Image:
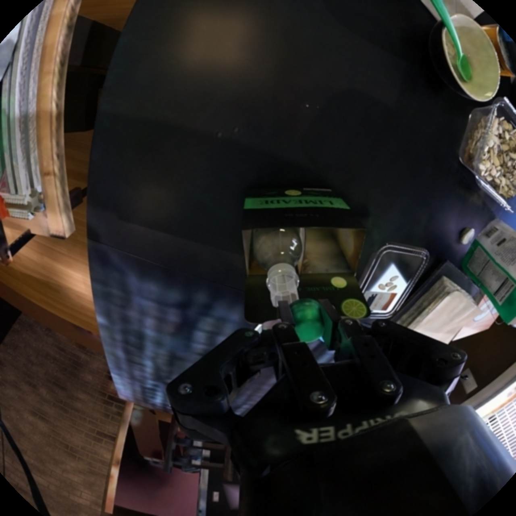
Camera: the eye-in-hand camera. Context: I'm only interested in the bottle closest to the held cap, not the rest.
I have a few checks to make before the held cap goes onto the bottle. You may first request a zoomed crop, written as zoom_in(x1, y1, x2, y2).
zoom_in(250, 250, 350, 350)
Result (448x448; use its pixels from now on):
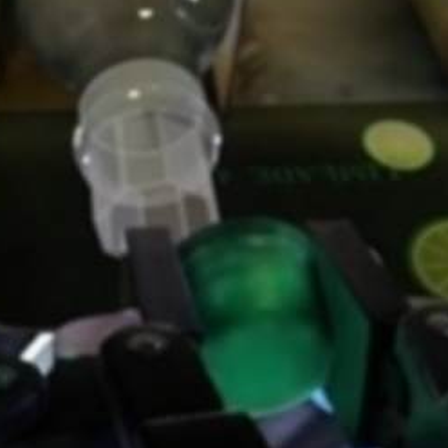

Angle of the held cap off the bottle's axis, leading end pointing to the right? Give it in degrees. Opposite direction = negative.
+1

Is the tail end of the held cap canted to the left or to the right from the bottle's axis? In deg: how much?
1 degree left

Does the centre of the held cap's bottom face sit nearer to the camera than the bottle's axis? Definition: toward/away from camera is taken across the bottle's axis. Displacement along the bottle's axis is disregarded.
no

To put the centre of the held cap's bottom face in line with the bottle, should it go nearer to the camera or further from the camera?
nearer

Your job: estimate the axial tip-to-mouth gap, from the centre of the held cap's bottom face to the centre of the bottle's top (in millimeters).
7.4

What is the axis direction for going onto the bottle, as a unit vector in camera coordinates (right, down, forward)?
[-0.01, -0.58, 0.81]

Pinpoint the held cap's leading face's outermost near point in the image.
(231, 217)

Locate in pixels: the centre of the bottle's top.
(158, 224)

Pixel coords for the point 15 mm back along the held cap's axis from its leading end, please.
(251, 343)

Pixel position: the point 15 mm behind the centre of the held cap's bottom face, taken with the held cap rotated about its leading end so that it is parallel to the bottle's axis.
(252, 344)

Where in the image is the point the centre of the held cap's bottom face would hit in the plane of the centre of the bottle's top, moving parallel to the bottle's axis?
(231, 238)

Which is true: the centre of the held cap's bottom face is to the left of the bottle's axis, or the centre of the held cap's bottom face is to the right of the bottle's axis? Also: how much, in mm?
11.5 mm right

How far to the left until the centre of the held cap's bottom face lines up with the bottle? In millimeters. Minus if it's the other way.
+11.5

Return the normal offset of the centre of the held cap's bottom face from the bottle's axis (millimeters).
13.1
